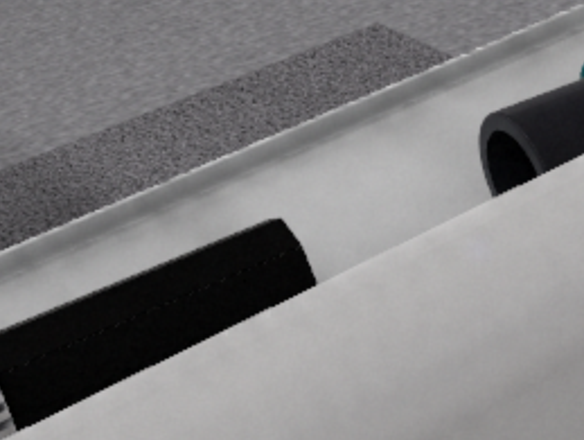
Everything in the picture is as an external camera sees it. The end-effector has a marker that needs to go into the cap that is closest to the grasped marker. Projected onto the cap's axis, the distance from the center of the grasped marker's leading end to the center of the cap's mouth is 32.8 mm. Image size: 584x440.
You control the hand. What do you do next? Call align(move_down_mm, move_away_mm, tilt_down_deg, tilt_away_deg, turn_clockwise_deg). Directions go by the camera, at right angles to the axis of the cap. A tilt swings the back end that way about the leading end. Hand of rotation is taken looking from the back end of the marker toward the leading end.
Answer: align(1.4, 1.0, -1, 1, 0)

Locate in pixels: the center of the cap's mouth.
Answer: [518, 182]

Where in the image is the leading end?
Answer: [294, 266]

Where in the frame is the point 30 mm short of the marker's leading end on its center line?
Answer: [63, 366]

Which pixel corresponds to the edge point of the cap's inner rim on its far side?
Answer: [498, 191]

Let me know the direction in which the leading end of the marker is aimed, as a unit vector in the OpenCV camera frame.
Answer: [0.81, -0.37, 0.46]

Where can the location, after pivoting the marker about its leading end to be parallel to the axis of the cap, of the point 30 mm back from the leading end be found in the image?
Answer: [61, 364]

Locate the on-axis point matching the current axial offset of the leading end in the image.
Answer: [296, 277]

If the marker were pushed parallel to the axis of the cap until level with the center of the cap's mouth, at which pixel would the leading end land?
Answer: [517, 171]
